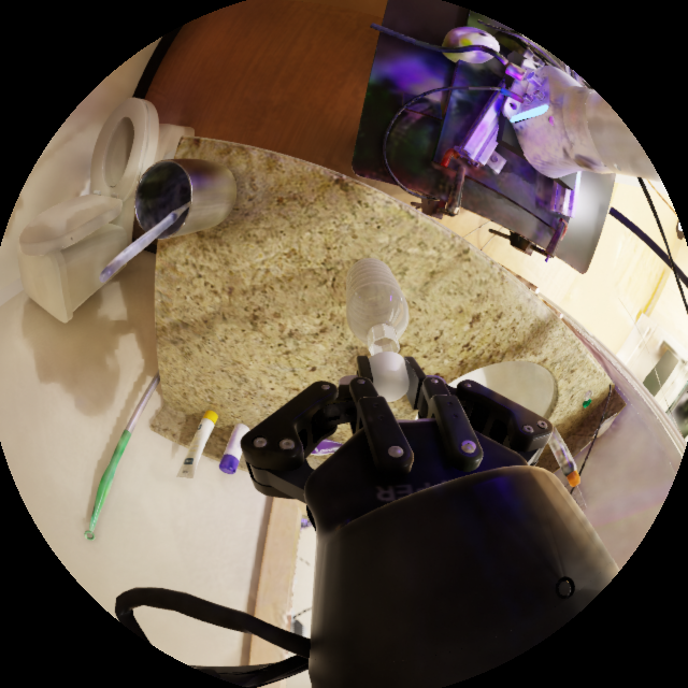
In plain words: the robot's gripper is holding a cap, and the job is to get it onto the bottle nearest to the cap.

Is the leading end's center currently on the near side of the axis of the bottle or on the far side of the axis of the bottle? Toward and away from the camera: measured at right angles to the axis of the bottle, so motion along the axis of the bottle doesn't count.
Far side
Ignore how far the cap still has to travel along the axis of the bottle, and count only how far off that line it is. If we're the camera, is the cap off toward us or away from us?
away from us
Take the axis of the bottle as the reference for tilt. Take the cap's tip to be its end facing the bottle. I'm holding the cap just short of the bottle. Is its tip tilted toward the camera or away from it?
Toward the camera.
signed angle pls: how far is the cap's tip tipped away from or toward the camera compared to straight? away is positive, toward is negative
-7.0°
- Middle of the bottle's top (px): [384, 349]
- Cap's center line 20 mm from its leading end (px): [388, 388]
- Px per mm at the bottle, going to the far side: 1.1
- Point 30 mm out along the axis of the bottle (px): [389, 376]
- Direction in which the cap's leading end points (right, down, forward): [-0.01, -0.64, 0.76]
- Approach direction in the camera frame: [0.03, -0.55, 0.83]
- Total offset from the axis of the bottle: 5 mm
